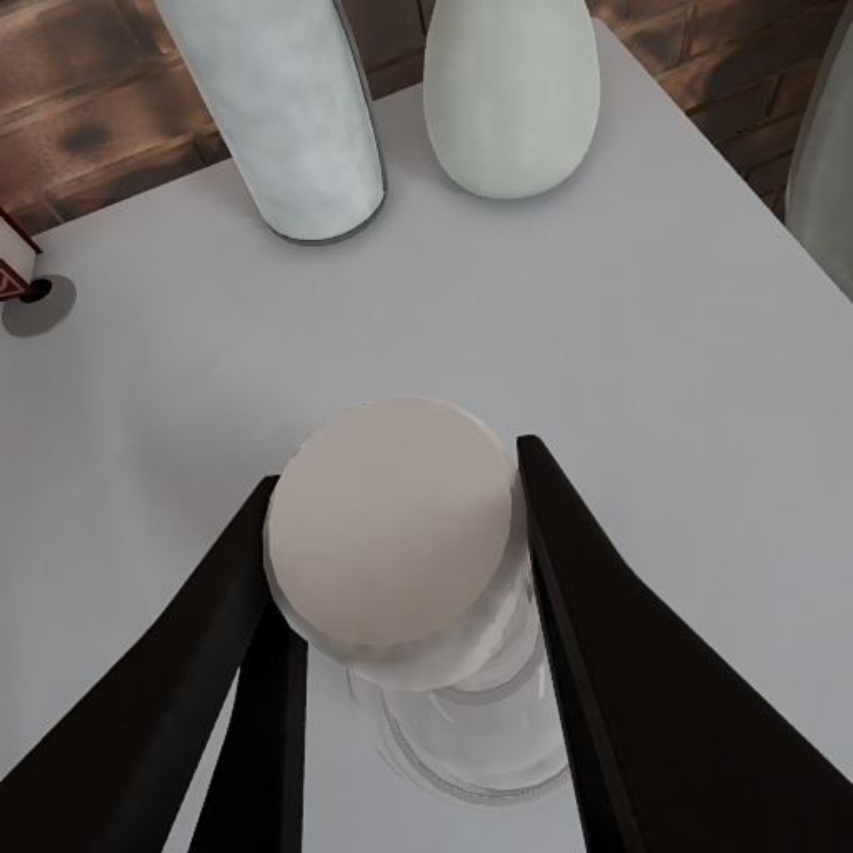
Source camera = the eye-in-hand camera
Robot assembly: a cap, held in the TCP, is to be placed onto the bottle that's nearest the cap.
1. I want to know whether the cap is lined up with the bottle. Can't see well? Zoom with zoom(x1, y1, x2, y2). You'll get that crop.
zoom(190, 463, 580, 853)
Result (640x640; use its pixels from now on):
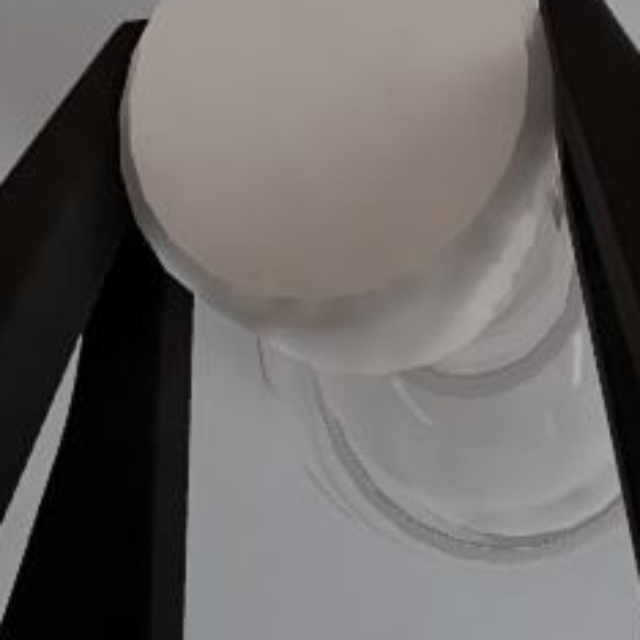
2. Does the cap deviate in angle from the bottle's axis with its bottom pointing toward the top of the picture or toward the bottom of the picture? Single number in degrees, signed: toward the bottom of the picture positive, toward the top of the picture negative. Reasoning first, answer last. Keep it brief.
Bottom at (377, 177)
20 mm back along its center line: (343, 119)
If it were straight, that would be at (339, 116)
The difference has a component of 3.1 px toward the bottom of the picture
At about 11.13 px/mm, that's 3.1 / 11.13 = 0.3 mm
Its back end leans asin(0.3 / 20) = 1° that way, so its bottom points toward the top of the picture
Answer: -1
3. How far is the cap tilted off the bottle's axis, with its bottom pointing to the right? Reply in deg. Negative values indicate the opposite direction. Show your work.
Bottom at (377, 177)
20 mm back along its center line: (343, 119)
If it were straight, that would be at (339, 116)
The difference has a component of 4.0 px to the right
At about 11.38 px/mm, that's 4.0 / 11.38 = 0.4 mm
Its back end leans asin(0.4 / 20) = 1° that way, so its bottom points to the left
Answer: -1
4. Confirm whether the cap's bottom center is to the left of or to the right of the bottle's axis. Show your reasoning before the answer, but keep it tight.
Bottom at (377, 177), bottle at (448, 218)
Gap along the axis ≈ 34.5 mm
Pushed straight on, it lands at (421, 248)
Its miss has a component of 27.7 px to the left
Scale that way ≈ 7.66 px/mm
Offset = 27.7 / 7.66 = 3.6 mm
Answer: left
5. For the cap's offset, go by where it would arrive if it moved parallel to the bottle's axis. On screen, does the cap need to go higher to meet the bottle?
Yes
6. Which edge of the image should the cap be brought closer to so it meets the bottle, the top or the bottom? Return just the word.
top
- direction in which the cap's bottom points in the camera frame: [0.14, 0.44, 0.89]
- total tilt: 1°
